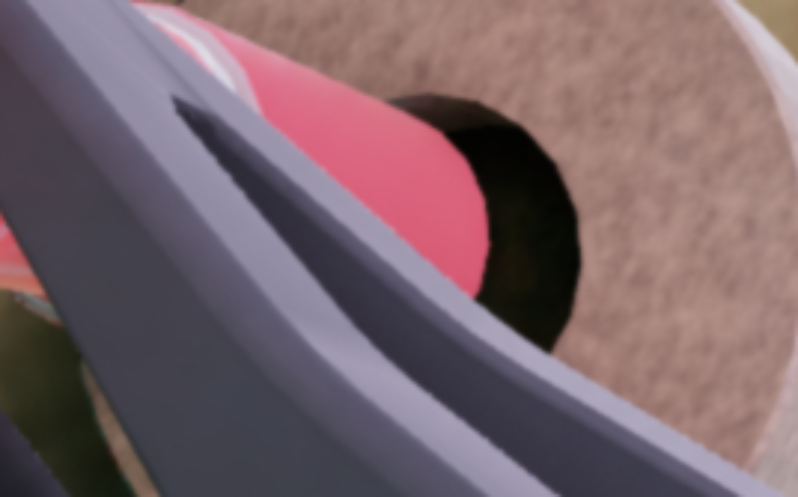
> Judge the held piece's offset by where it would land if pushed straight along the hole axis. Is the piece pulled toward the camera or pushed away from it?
pushed
